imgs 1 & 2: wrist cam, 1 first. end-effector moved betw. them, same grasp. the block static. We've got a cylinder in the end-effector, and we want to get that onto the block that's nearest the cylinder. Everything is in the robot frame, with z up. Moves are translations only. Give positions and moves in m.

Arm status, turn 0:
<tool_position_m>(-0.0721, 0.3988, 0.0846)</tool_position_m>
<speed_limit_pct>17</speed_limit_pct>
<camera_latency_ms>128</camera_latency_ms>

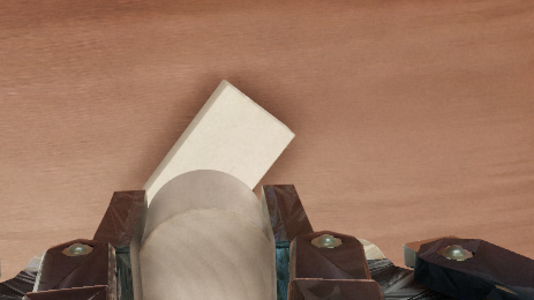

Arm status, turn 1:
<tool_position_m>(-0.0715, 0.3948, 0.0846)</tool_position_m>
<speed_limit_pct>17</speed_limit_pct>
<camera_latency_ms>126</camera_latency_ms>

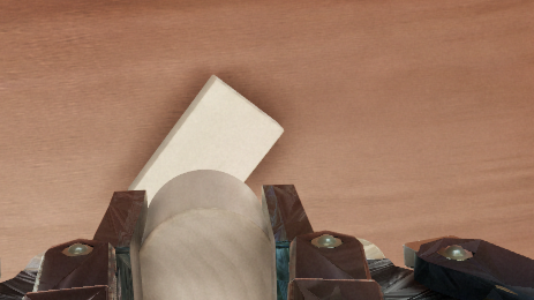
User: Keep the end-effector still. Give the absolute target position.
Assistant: (-0.0715, 0.3948, 0.0846)
